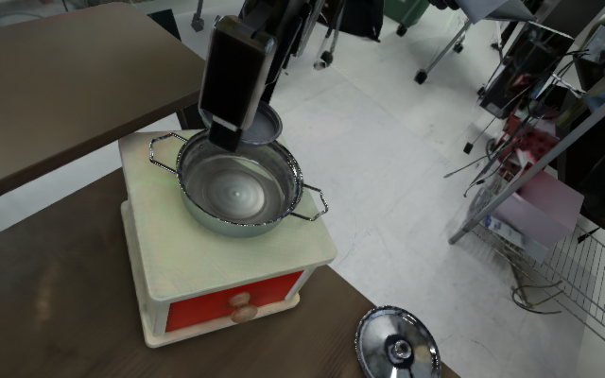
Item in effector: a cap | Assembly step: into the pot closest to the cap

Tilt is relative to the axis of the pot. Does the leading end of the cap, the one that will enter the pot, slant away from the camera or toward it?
toward
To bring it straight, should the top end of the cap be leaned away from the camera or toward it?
Lean it 7.9 degrees toward the camera.
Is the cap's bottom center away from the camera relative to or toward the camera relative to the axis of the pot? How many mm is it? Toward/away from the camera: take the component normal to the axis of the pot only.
Away, 30.4 mm
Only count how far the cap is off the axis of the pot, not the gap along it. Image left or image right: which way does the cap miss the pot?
Image left
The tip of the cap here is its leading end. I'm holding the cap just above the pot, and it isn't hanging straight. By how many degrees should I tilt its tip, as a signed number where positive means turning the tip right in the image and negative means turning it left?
2.3°
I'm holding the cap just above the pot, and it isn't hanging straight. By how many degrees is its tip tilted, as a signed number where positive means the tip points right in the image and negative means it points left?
-2.3°
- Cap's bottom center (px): [239, 123]
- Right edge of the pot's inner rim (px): [301, 189]
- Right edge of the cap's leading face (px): [274, 136]
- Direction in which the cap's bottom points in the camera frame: [-0.37, 0.69, 0.63]
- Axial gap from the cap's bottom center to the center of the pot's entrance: 19.0 mm
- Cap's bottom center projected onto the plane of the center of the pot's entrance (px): [234, 139]
